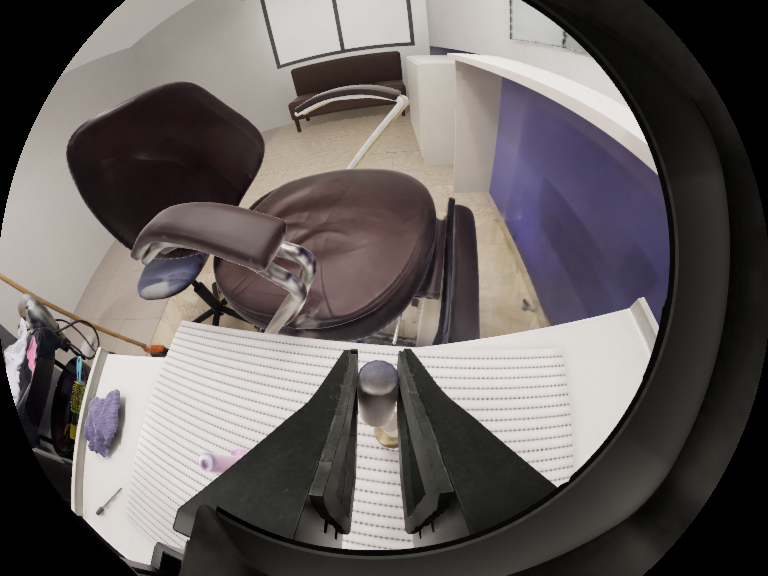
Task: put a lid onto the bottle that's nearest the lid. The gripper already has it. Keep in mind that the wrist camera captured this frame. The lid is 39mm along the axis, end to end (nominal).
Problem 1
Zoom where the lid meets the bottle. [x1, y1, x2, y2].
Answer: [340, 350, 440, 450]
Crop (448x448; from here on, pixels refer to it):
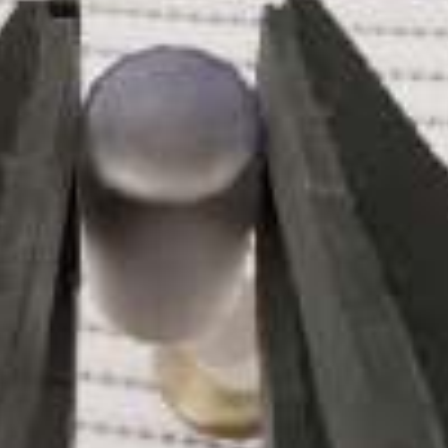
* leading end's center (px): (165, 277)
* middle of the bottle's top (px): (222, 319)
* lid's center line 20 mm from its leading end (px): (167, 208)
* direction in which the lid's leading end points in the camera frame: [-0.03, 0.70, 0.71]
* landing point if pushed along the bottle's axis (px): (193, 314)

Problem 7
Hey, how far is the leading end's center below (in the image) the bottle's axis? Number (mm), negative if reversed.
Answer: -0.7

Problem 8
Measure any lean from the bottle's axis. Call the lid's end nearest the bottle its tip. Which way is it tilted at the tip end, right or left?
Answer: left

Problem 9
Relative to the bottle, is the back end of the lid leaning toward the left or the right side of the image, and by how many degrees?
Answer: Toward the right side, 8 degrees

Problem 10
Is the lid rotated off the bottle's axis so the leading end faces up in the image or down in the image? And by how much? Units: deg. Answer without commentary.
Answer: 7° down

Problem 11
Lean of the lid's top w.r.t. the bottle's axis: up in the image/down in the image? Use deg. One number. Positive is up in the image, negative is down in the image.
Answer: +7
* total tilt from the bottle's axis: 11°
